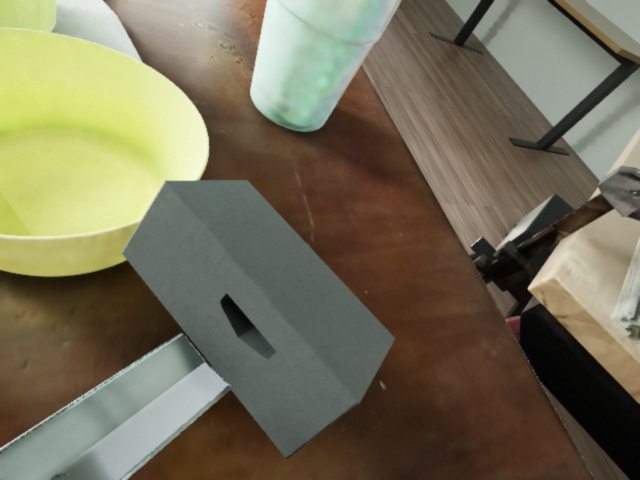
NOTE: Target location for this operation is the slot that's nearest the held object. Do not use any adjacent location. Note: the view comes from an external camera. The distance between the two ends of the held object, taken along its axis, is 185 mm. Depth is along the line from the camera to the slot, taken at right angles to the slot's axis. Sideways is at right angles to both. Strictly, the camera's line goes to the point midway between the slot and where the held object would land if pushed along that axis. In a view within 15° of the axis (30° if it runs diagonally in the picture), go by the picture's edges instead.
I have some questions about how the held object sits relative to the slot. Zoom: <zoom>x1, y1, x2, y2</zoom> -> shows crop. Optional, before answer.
<zoom>0, 120, 360, 480</zoom>
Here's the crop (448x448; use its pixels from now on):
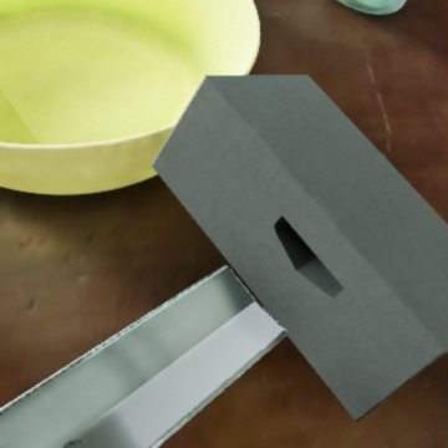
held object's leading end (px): (255, 300)
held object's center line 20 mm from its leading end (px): (185, 353)
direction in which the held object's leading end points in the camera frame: [0.23, -0.09, 0.97]
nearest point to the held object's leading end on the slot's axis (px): (259, 289)
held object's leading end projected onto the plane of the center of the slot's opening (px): (300, 270)
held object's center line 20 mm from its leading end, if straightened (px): (168, 357)

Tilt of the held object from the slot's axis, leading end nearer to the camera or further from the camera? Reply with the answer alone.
further

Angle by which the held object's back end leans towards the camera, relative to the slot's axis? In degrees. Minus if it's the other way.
11

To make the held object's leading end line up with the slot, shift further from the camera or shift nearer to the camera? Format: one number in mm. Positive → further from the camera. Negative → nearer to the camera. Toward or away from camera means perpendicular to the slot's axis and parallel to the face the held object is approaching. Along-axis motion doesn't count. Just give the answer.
-2.5

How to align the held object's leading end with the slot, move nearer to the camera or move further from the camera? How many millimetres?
2.5 mm nearer
